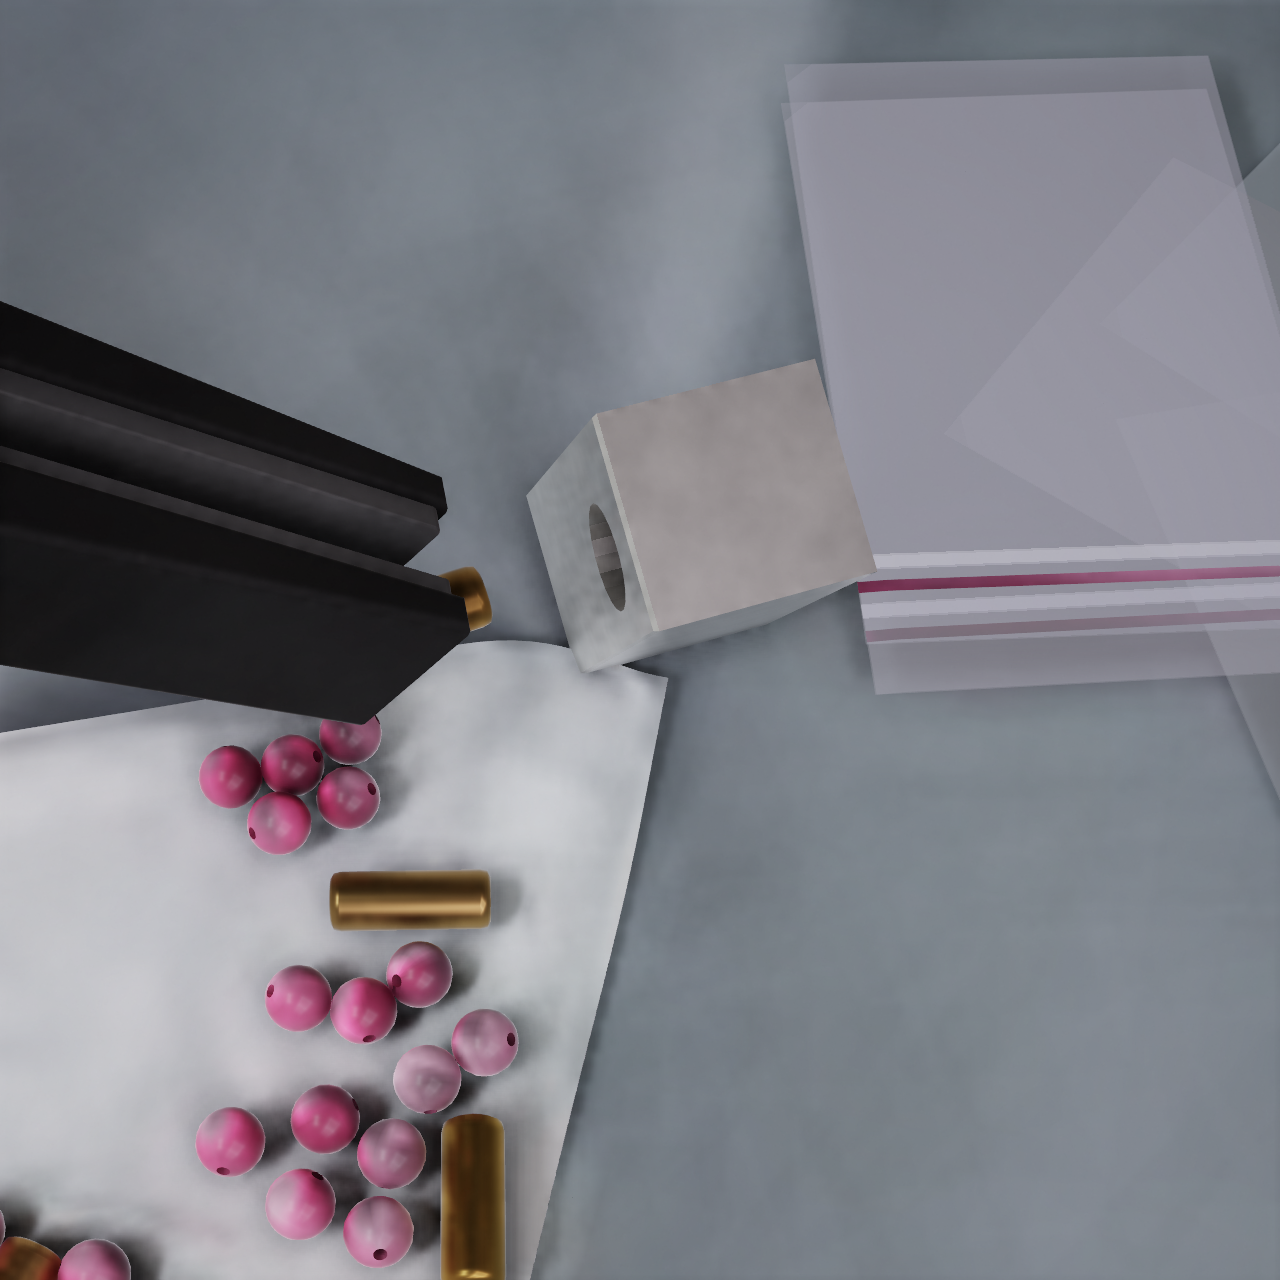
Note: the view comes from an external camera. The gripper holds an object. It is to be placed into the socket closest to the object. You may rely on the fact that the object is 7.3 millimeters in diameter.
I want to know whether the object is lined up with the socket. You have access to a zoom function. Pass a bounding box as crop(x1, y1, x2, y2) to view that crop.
crop(420, 410, 680, 670)
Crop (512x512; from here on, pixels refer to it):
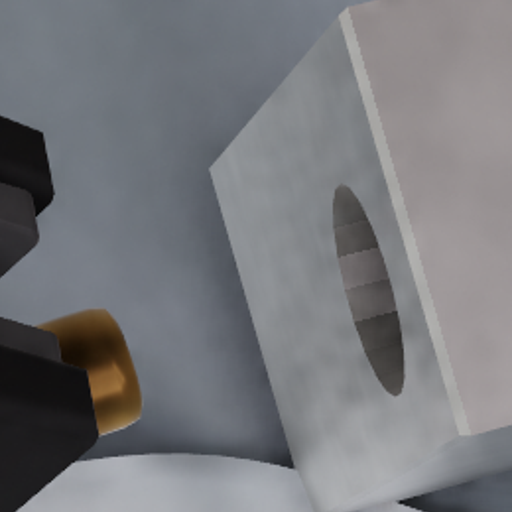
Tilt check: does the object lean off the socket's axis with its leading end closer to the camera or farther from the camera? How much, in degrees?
3.0° closer
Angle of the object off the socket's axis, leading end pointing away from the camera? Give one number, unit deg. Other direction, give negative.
-3.0
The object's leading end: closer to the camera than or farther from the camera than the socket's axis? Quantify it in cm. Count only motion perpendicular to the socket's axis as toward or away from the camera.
0.3 cm closer
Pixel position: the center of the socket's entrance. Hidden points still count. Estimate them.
(368, 290)
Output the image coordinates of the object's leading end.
(127, 360)
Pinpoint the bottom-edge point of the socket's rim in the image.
(396, 397)
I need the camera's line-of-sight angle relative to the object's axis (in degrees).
84.0
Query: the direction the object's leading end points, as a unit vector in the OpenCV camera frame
[0.94, -0.31, 0.16]
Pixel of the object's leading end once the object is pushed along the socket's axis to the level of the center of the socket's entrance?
(380, 293)
